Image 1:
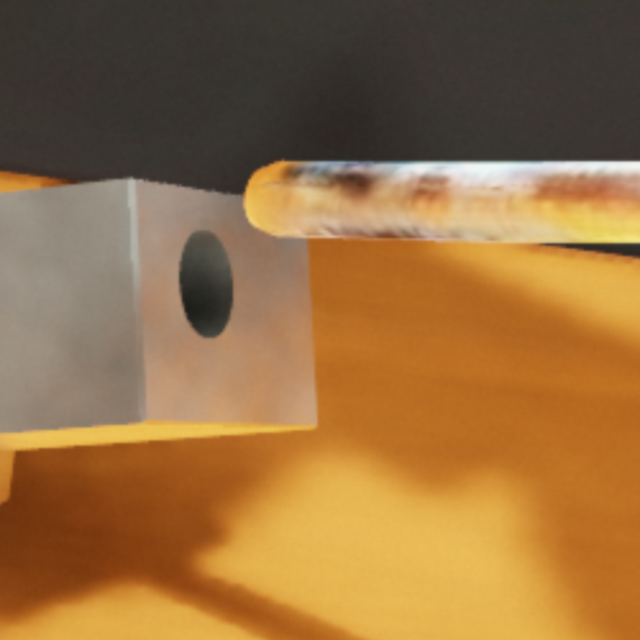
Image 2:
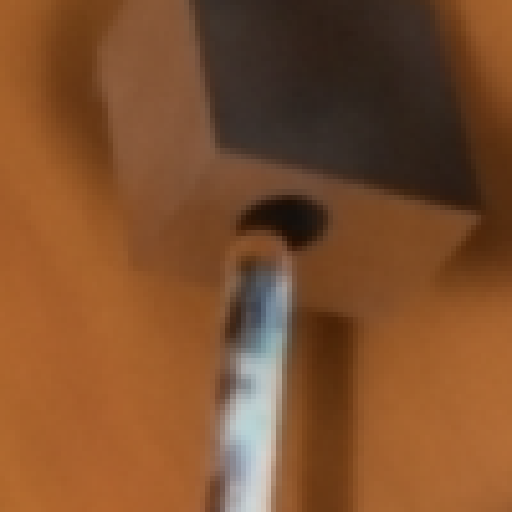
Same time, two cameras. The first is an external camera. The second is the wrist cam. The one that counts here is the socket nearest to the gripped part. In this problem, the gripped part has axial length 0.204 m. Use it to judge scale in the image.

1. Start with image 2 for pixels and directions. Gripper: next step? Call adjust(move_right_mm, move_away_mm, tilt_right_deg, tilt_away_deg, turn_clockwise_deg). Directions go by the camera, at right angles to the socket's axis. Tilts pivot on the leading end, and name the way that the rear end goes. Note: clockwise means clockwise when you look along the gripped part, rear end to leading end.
adjust(2.8, 9.6, 10, -2, 0)
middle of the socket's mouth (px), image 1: [206, 283]
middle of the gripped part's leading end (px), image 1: [260, 198]
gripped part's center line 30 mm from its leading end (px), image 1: [560, 209]
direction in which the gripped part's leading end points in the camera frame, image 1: [-0.80, -0.06, 0.60]
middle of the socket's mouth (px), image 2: [282, 224]
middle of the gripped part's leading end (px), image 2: [260, 244]
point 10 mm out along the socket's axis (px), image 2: [296, 295]
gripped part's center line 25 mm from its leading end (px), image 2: [252, 449]
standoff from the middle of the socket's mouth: 10 mm
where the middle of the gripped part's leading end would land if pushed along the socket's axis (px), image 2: [247, 173]
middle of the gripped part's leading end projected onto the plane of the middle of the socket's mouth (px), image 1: [162, 208]
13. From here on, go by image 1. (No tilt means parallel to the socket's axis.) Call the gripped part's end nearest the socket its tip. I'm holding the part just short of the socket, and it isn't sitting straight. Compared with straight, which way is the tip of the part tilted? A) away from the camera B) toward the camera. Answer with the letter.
A
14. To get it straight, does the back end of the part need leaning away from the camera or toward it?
Away from the camera
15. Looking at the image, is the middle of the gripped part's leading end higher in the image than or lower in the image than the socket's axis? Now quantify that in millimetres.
higher, 7 mm
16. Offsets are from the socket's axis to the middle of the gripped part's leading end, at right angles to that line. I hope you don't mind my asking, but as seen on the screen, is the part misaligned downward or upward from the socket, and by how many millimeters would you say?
Upward, 7 mm
